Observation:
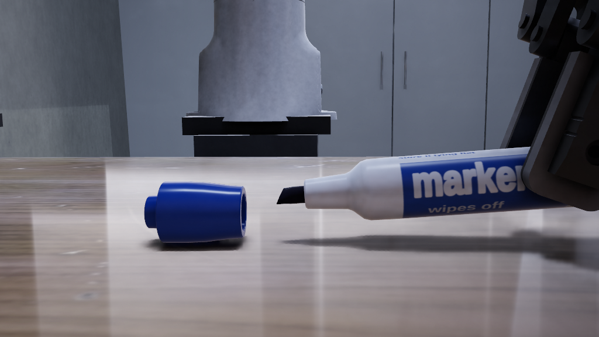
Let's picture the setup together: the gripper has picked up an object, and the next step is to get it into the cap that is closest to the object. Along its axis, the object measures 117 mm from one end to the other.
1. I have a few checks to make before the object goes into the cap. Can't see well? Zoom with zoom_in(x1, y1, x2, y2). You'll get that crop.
zoom_in(230, 100, 410, 280)
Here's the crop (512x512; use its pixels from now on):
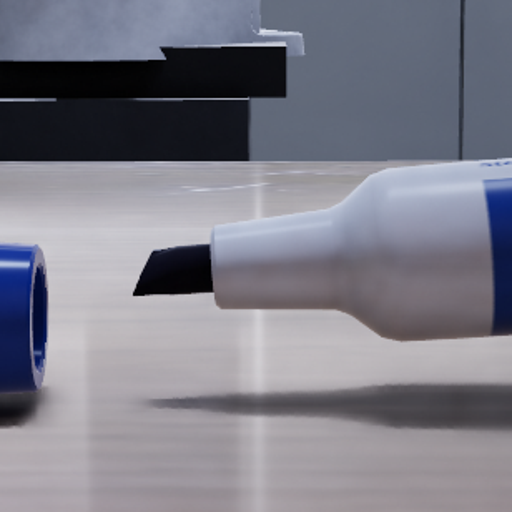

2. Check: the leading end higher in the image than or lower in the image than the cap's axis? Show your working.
Leading end at [132, 281], cap at [39, 318]
Gap along the axis ≈ 9.5 mm
Pushed straight in, it lands at [41, 281]
Its miss has a component of 36.2 px toward the top of the picture
Scale that way ≈ 9.63 px/mm
Offset = 36.2 / 9.63 = 3.8 mm
So: higher

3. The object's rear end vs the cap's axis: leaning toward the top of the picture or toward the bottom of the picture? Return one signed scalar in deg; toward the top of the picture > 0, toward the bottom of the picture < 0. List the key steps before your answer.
Leading end at [132, 281]
30 mm back along its center line: [420, 261]
If it were straight, that would be at [420, 281]
The difference has a component of 20.0 px toward the top of the picture
At about 9.68 px/mm, that's 20.0 / 9.68 = 2.1 mm
Its rear end leans asin(2.1 / 30) = 4° that way, so its leading end points toward the bottom of the picture
So: 4
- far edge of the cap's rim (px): [46, 317]
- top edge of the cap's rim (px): [39, 266]
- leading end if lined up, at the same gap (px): [131, 318]
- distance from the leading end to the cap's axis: 3.9 mm
